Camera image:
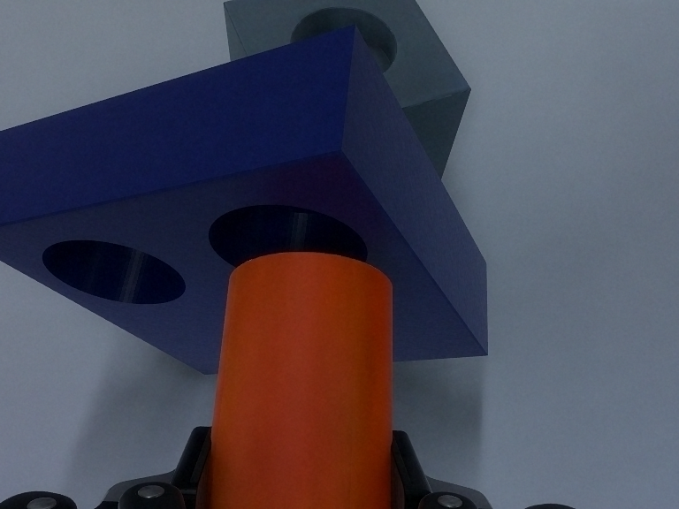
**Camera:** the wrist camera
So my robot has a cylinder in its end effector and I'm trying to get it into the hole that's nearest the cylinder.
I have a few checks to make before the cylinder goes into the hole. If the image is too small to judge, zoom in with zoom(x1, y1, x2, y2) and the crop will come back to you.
zoom(110, 89, 530, 509)
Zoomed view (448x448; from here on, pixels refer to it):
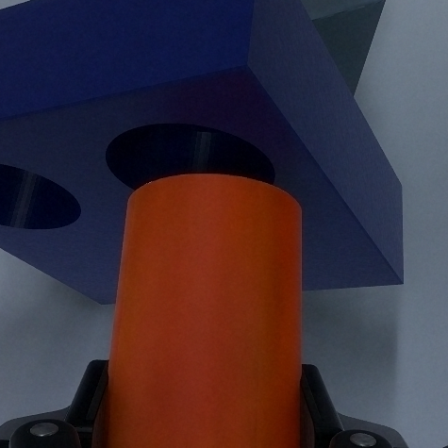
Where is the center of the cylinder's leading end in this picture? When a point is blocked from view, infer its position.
(215, 210)
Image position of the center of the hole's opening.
(190, 169)
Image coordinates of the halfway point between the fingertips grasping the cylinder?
(202, 398)
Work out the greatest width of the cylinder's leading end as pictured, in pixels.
173
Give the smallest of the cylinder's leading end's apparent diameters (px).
67
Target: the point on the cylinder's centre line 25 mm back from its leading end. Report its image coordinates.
(209, 303)
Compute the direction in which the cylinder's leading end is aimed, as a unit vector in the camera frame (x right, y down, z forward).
[0.04, -0.90, 0.43]
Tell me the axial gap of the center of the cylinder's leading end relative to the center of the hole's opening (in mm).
12.7
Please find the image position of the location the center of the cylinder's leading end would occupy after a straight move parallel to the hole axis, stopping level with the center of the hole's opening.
(220, 168)
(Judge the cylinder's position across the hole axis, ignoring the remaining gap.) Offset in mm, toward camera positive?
3.1 mm
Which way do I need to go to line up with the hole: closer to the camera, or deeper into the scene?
Deeper into the scene.
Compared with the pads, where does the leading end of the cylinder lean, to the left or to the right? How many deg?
1 degree right
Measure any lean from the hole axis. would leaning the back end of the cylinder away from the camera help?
no
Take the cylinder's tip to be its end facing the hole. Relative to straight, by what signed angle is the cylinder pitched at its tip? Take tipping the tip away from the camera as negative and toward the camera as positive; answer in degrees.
+3°
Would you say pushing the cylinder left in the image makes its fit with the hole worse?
No
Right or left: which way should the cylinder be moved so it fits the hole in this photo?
left
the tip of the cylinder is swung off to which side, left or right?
left
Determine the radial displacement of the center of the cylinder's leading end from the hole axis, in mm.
8.6
